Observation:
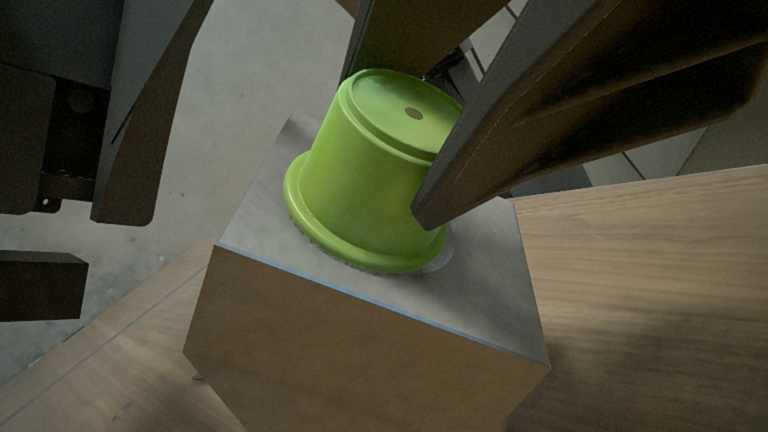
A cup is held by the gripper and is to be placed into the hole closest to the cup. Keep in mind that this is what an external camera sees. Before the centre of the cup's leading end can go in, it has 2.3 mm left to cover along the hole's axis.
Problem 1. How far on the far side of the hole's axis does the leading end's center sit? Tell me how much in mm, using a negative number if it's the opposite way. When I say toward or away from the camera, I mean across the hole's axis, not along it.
-4

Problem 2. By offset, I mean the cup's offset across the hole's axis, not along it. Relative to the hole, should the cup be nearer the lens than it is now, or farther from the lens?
Farther

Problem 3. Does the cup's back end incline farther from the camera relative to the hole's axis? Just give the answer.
No
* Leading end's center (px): (366, 207)
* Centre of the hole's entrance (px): (377, 211)
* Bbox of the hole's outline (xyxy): [294, 159, 454, 274]
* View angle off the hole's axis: 58 degrees
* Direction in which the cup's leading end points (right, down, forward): [-0.37, 0.70, 0.61]
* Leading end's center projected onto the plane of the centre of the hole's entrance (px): (363, 213)
